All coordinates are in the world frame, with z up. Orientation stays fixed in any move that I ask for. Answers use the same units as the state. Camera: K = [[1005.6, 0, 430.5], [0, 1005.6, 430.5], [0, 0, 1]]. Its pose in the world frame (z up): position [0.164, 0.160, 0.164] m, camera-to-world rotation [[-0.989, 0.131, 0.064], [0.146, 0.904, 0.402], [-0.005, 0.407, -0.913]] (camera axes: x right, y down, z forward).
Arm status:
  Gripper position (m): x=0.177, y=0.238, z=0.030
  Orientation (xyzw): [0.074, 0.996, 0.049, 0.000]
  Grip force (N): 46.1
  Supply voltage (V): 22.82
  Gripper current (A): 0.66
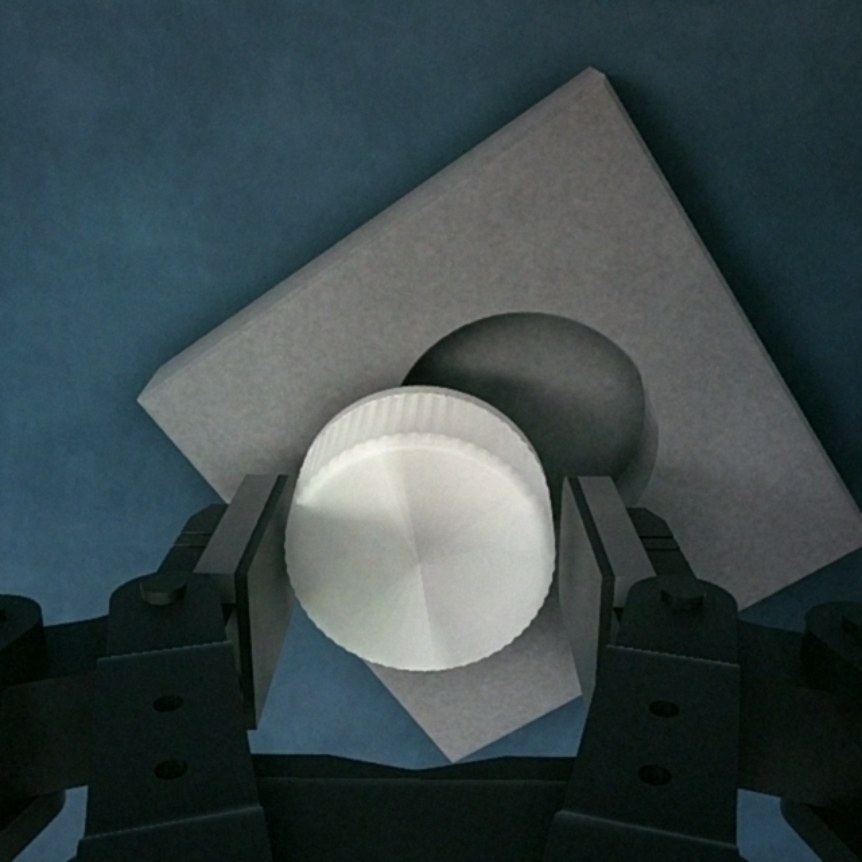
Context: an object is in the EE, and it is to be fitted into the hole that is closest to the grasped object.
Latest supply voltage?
22.82 V

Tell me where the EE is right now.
x=0.177, y=0.238, z=0.030

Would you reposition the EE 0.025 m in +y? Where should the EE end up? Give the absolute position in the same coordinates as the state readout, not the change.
x=0.177, y=0.263, z=0.030

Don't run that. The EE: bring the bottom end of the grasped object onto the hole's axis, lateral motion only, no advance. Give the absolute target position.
x=0.160, y=0.231, z=0.030
